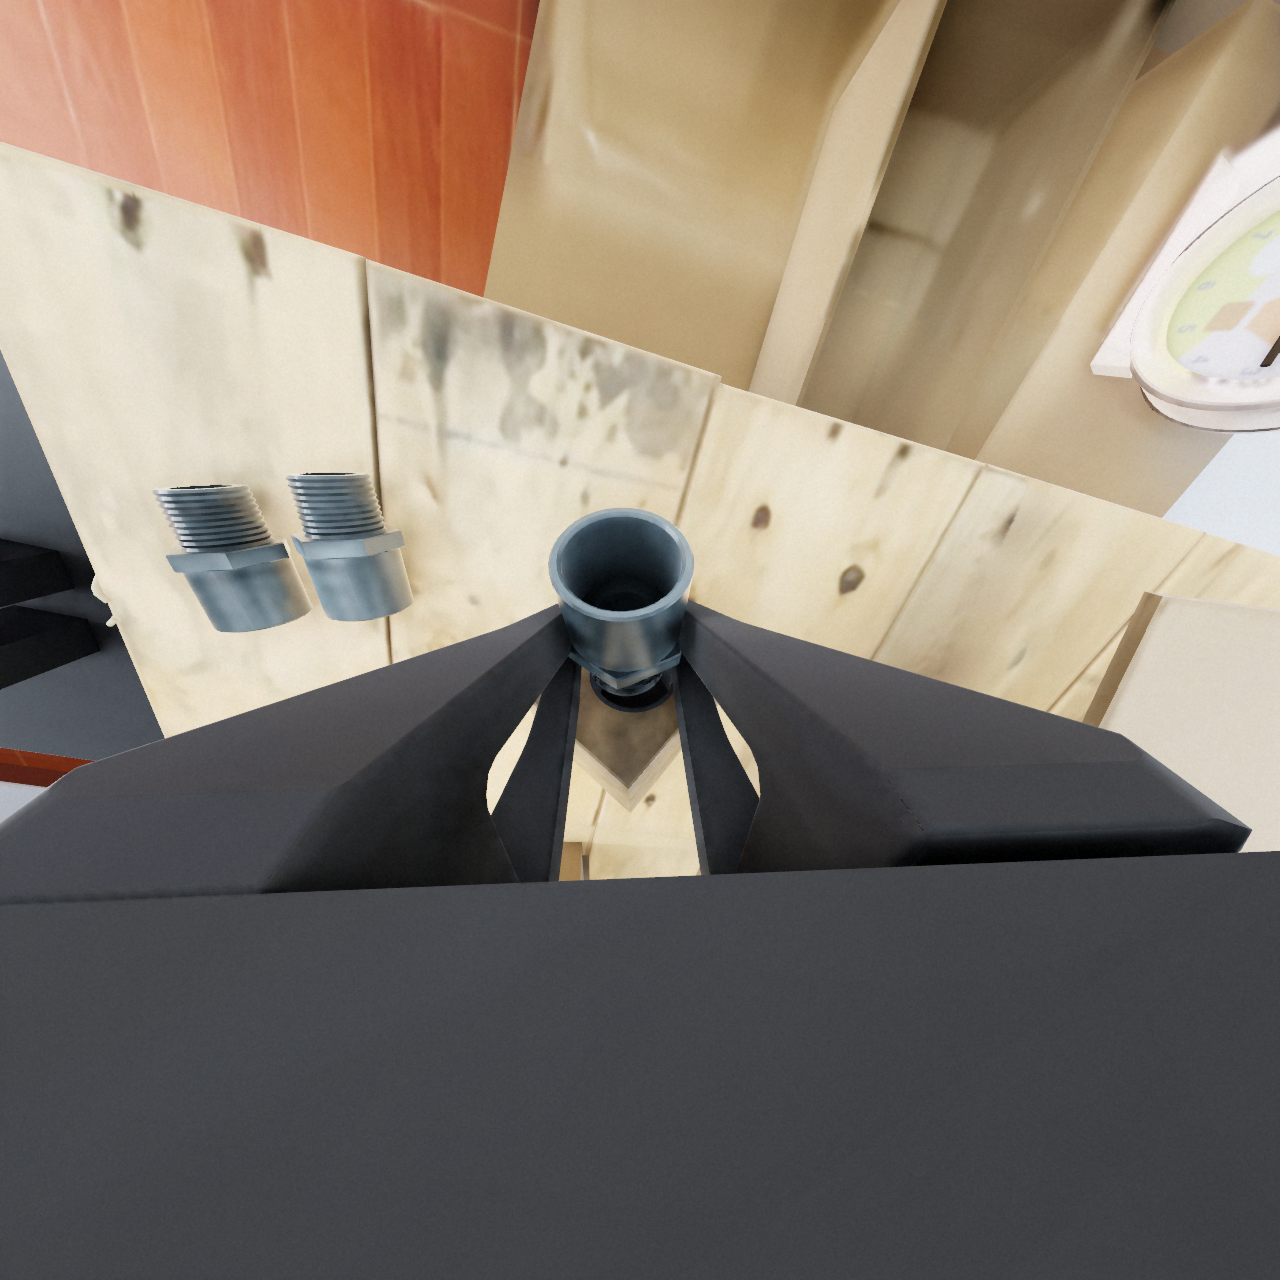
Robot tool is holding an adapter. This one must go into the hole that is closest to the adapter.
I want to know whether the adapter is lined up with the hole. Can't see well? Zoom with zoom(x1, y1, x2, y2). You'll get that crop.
zoom(440, 510, 790, 860)
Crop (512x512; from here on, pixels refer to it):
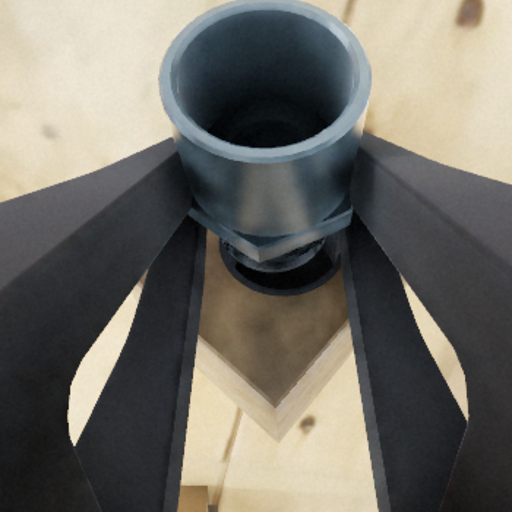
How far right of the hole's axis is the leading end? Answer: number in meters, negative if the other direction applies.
-0.0018
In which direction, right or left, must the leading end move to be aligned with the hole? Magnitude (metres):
0.0018 m right
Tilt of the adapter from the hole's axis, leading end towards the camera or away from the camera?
away
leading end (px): (273, 221)
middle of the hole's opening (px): (283, 238)
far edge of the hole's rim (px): (281, 192)
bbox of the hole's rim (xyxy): [226, 192, 341, 289]
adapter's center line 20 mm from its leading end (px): (270, 166)
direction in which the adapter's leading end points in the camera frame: [-0.01, 0.48, 0.88]
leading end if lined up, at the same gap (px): (283, 221)
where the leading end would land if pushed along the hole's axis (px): (274, 237)
